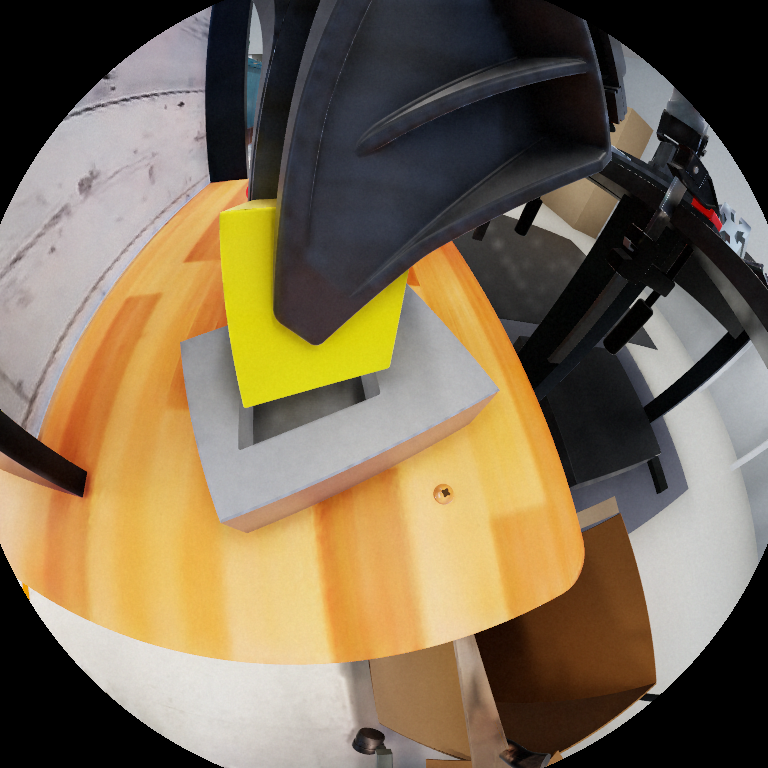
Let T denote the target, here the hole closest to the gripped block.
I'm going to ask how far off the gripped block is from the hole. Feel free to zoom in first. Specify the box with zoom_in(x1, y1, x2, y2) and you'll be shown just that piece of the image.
zoom_in(200, 230, 480, 510)
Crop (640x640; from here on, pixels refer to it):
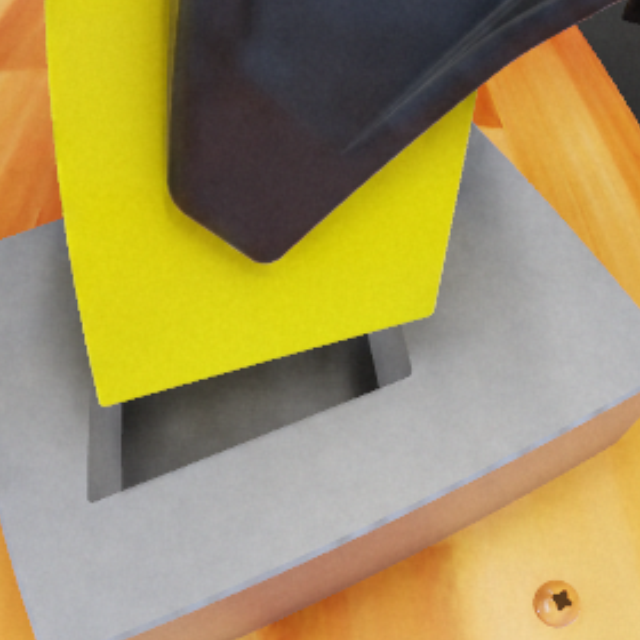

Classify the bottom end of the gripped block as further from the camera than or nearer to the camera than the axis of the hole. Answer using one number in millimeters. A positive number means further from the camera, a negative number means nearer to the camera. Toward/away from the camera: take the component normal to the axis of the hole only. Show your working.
Bottom at [271, 282], hole at [246, 324]
Gap along the axis ≈ 6.5 mm
Pushed straight in, it lands at [271, 315]
Its miss has a component of 8.0 px further from the camera
Scale that way ≈ 6.27 px/mm
Offset = 8.0 / 6.27 = 1.3 mm
Final answer: +1.3

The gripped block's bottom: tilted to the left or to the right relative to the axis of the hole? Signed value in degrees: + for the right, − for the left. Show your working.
Bottom at [271, 282]
10 mm back along its center line: [274, 208]
If it were straight, that would be at [273, 223]
The difference has a component of 1.3 px to the right
At about 8.98 px/mm, that's 1.3 / 8.98 = 0.1 mm
Its back end leans asin(0.1 / 10) = 1° that way, so its bottom points to the left
Final answer: -1

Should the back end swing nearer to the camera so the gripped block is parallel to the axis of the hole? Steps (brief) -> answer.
If it were straight, the gripped block would be seen about 40° from end-on
It's seen about 56° from end-on
Its back end leans 56 - 40 = 16° further from the camera, so its bottom points nearer to the camera
Final answer: yes

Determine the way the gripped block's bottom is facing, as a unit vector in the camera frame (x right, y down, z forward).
[-0.15, 0.77, 0.62]

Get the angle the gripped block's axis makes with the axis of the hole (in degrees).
16
